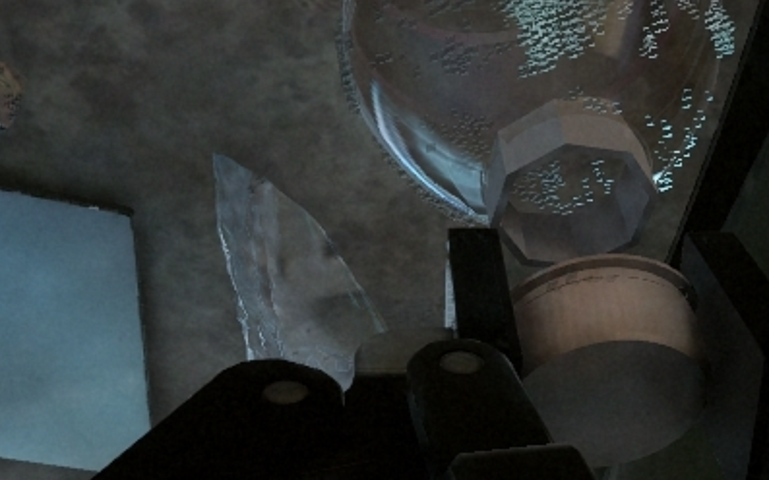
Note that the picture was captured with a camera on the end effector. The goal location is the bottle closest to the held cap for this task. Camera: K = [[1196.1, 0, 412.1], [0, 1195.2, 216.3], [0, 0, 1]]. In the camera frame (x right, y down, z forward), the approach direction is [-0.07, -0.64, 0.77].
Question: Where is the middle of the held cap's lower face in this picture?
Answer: (591, 329)

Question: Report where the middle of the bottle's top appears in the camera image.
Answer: (573, 211)

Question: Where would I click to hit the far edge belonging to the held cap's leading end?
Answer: (608, 394)

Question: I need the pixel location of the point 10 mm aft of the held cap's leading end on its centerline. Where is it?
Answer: (605, 385)

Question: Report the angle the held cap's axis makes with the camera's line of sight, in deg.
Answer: 50 deg

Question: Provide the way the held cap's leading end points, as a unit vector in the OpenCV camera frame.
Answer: [-0.08, -0.67, 0.73]

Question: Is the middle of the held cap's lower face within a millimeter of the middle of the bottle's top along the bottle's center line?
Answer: no

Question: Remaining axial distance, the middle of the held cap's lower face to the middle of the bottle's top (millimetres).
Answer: 16.7 mm

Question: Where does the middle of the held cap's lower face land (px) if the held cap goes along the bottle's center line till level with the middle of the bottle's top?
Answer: (571, 250)

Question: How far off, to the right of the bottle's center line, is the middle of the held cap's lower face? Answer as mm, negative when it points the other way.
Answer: -1.8

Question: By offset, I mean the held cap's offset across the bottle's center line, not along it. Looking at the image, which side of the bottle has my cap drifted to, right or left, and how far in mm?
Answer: Left, 1.8 mm

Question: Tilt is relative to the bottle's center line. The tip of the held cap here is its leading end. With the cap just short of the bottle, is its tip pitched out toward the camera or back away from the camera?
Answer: Out toward the camera

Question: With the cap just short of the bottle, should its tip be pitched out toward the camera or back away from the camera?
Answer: Back away from the camera

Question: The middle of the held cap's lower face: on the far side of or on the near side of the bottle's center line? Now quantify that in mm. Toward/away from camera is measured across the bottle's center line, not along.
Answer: far side, 7.4 mm

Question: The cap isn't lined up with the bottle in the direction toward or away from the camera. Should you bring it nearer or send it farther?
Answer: Nearer
